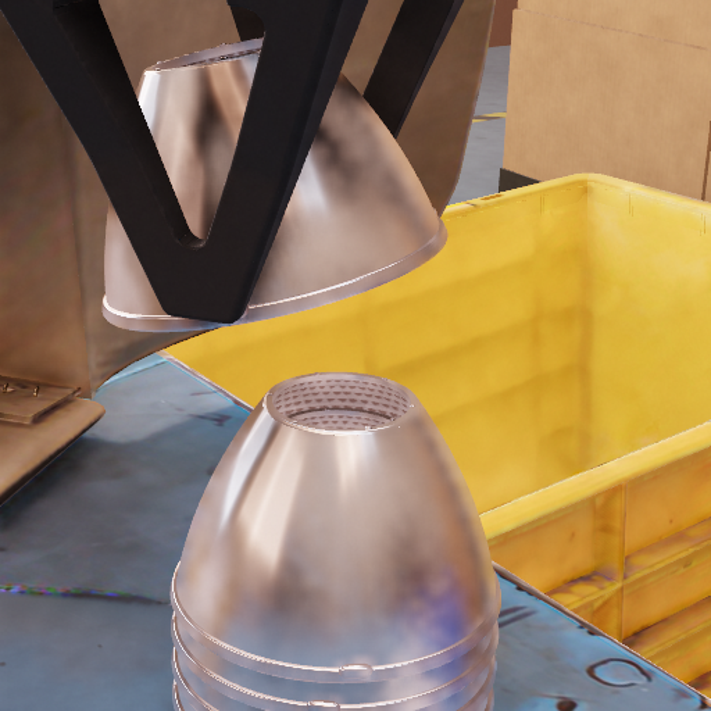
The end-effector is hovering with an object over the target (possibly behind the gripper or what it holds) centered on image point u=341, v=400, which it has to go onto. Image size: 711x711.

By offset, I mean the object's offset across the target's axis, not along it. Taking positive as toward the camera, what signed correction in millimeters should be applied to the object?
+5.6 mm

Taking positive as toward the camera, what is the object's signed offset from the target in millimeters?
-5.6 mm

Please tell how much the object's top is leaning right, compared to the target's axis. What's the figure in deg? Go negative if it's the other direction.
-13.7

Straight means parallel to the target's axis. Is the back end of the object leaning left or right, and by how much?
Left, 13.7°

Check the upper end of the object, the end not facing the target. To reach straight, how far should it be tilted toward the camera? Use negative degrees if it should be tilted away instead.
4.3°
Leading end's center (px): (275, 271)
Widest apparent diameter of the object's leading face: 354 px
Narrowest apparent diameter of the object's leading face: 81 px
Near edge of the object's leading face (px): (266, 319)
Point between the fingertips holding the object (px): (272, 261)
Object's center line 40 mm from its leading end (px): (229, 76)
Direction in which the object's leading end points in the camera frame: [0.21, 0.93, 0.29]
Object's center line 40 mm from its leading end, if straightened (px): (277, 74)
